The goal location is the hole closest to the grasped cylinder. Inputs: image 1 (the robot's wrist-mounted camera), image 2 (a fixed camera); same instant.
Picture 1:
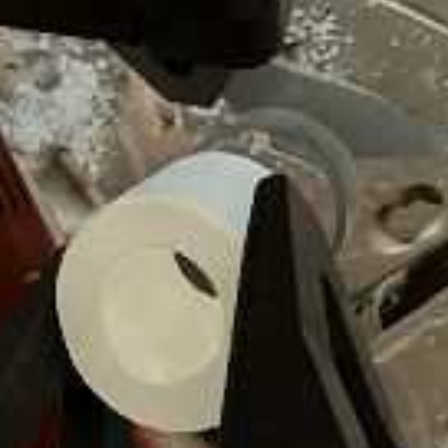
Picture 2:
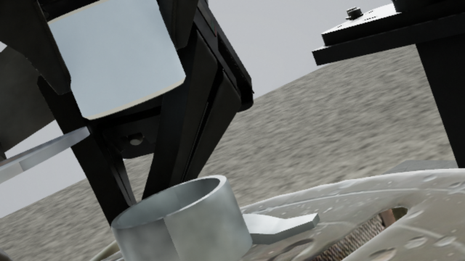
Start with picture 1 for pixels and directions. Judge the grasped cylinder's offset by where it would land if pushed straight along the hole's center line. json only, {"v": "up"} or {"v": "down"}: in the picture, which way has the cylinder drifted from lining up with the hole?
{"v": "up"}

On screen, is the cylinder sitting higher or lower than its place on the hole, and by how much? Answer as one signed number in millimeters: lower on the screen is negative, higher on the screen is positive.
+2.9 mm

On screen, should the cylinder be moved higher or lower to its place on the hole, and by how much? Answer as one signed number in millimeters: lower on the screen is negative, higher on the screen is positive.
-2.9 mm

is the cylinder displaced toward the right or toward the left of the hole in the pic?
toward the right
